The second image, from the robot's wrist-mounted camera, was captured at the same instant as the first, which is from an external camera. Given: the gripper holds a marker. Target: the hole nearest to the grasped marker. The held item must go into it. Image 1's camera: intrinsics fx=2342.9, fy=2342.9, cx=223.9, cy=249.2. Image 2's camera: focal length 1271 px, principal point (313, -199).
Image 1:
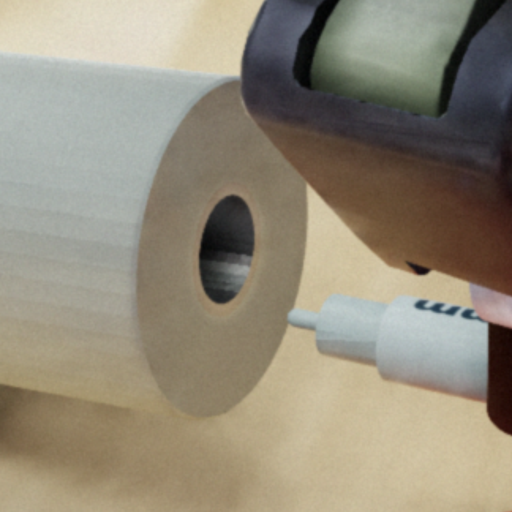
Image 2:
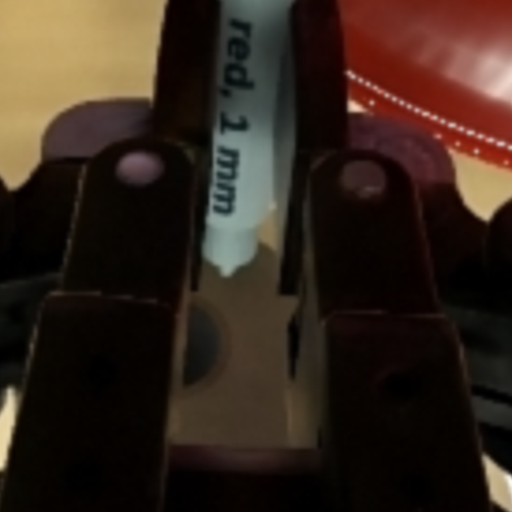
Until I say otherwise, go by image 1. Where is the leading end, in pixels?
(288, 316)
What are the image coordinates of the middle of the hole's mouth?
(227, 249)
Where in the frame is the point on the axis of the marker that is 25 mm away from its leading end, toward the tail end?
(452, 350)
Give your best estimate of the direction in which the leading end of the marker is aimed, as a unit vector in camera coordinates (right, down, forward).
[-0.86, -0.17, 0.48]
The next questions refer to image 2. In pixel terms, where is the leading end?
(226, 272)
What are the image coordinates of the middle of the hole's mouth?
(171, 343)
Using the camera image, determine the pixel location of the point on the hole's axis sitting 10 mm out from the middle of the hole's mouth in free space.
(172, 304)
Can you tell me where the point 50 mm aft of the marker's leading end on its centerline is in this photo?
(250, 26)
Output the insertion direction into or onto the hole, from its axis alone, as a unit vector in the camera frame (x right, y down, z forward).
[-0.08, 0.84, 0.54]
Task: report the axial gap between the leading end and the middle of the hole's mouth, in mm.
13 mm
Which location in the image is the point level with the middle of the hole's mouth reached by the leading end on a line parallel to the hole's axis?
(222, 325)
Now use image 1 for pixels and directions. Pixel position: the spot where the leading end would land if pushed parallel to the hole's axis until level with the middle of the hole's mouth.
(206, 303)
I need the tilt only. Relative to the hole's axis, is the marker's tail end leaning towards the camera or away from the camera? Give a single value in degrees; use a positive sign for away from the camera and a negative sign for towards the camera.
0
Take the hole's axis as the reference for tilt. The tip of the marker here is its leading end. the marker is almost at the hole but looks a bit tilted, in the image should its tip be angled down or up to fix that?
its tip should be angled down.
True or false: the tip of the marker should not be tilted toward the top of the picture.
True
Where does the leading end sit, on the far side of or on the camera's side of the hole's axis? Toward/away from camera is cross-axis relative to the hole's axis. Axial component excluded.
Camera's side
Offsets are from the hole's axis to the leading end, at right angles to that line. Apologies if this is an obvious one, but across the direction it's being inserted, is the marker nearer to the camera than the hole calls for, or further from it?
nearer
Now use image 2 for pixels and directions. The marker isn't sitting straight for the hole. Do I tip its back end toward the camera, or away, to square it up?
Toward
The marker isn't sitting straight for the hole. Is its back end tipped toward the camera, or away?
Away
